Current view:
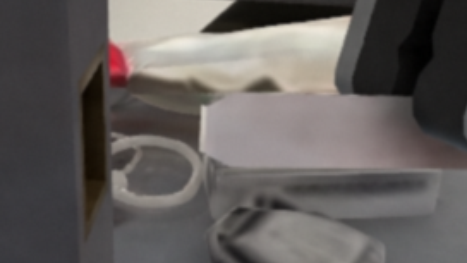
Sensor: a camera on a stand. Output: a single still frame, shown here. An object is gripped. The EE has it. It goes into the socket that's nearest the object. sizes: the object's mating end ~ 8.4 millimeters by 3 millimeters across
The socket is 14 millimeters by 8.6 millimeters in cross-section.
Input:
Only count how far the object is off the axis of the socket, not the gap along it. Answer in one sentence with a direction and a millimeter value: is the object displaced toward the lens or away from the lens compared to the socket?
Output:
It is displaced 6.9 mm away from the lens.
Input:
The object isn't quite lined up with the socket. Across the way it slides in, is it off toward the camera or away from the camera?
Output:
away
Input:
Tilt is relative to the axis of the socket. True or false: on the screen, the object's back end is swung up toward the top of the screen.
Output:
True
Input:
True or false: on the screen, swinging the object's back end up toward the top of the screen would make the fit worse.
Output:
True
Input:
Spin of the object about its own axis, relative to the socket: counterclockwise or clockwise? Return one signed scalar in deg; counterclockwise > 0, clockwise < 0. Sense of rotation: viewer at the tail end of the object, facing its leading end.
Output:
-21
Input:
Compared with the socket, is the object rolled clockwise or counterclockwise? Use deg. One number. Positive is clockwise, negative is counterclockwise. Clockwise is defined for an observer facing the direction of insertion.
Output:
21
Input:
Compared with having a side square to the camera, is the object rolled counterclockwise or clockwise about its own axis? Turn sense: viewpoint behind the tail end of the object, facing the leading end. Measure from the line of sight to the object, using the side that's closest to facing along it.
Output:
Counterclockwise
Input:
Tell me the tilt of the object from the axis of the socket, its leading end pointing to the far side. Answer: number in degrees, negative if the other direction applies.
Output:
-23
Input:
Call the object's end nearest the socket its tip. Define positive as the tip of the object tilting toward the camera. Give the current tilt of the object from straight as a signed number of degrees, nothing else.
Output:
23
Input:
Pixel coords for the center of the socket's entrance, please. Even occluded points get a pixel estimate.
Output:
(94, 141)
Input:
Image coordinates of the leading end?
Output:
(202, 128)
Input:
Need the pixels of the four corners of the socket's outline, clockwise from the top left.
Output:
(102, 59), (105, 181), (86, 225), (81, 94)
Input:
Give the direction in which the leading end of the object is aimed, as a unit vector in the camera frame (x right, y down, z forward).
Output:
[-0.95, -0.01, -0.32]
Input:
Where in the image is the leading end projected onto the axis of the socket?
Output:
(196, 149)
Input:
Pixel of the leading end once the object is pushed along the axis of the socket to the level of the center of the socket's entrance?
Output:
(110, 121)
